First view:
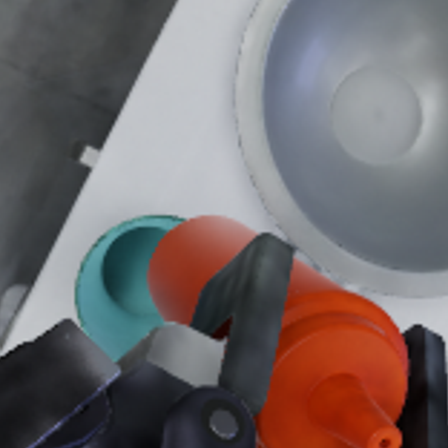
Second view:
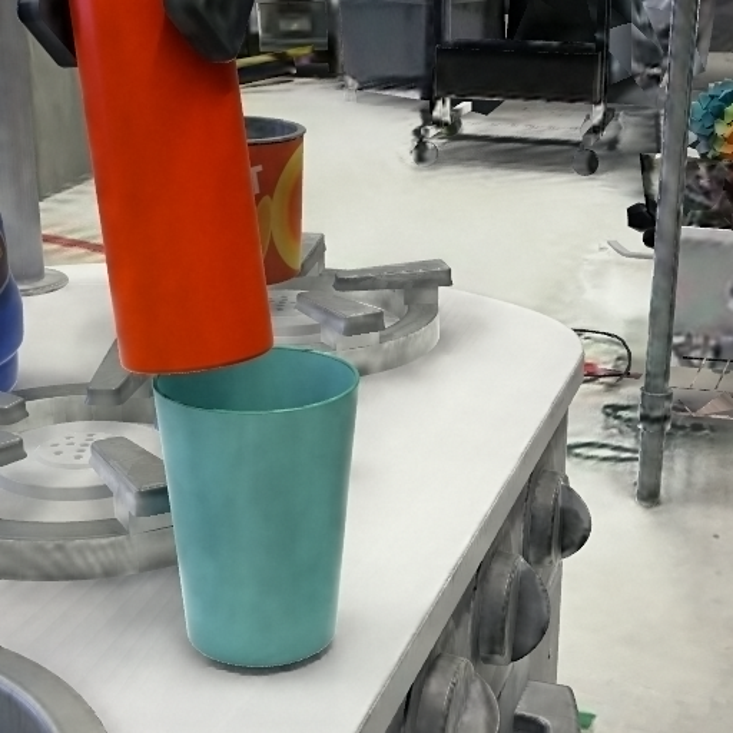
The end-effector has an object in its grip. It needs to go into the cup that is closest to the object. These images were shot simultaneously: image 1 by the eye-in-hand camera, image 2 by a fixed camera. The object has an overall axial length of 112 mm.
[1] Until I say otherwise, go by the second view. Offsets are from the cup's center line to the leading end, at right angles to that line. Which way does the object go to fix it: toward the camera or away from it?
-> Away from the camera, 7.9 mm.
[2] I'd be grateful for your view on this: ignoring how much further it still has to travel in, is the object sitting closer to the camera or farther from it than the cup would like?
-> closer
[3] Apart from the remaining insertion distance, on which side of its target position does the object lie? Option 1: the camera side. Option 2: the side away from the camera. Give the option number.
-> 1
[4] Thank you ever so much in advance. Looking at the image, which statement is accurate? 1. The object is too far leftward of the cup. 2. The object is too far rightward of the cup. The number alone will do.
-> 1
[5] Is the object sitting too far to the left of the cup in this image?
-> Yes
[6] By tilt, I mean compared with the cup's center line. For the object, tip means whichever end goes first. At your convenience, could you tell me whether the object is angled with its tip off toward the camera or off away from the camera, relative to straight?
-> Toward
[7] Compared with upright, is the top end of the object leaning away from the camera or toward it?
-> away
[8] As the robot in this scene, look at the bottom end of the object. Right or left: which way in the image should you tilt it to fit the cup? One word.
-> left
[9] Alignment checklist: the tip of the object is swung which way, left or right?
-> right
